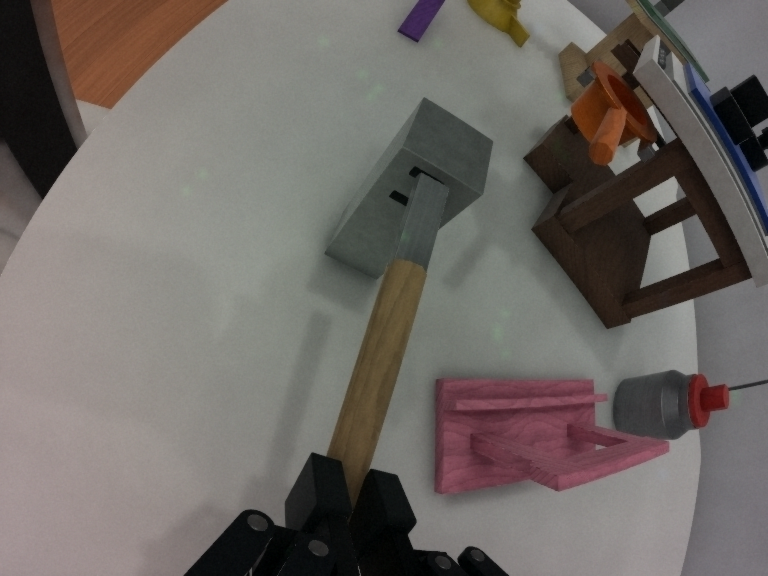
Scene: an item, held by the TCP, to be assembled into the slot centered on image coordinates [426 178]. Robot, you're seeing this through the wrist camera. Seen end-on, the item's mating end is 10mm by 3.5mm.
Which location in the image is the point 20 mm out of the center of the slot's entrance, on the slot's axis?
(410, 227)

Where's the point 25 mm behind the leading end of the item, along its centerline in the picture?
(410, 257)

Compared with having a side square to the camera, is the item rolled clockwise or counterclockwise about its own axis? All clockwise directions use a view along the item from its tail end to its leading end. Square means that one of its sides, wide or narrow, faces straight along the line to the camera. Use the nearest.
clockwise

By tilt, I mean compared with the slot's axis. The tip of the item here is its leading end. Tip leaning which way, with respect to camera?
Toward the camera.

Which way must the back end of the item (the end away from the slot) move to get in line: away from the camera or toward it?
Toward it

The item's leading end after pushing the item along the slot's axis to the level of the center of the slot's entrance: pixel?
(437, 166)

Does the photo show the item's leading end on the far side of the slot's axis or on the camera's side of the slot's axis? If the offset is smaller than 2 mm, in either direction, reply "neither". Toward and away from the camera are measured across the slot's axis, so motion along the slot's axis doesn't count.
camera's side

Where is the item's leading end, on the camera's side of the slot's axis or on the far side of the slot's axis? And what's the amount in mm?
7.0 mm to the camera's side

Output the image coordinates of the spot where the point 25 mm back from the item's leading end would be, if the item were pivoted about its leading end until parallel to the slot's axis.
(410, 251)

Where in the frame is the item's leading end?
(432, 182)

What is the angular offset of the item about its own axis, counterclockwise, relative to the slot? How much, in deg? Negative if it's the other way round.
-3

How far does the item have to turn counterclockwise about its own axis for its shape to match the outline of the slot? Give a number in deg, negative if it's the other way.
3
